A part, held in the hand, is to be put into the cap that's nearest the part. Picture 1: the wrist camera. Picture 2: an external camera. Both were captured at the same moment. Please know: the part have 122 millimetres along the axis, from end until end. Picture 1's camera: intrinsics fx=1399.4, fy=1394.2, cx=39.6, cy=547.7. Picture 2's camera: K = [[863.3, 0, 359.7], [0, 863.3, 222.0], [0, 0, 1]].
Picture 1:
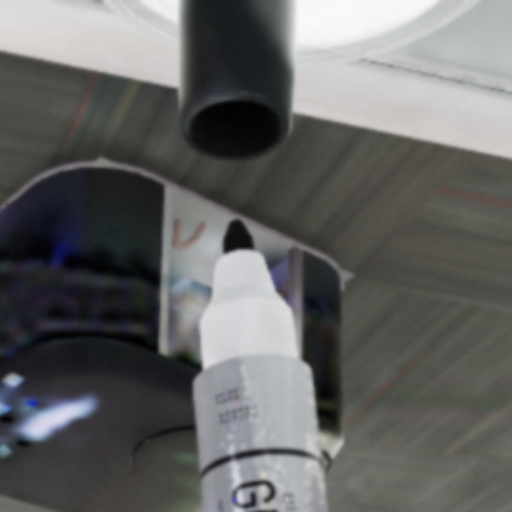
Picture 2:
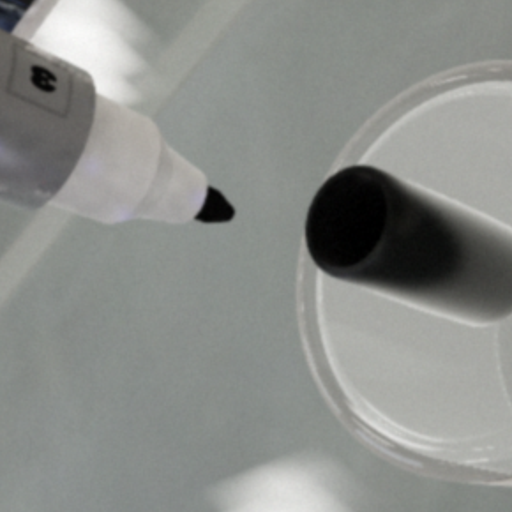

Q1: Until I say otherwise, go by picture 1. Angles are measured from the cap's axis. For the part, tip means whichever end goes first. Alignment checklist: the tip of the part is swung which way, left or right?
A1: left

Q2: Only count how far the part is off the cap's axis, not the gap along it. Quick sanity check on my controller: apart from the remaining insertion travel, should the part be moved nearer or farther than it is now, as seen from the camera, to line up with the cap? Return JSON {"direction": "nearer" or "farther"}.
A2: {"direction": "farther"}

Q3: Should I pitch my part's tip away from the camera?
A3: Yes.
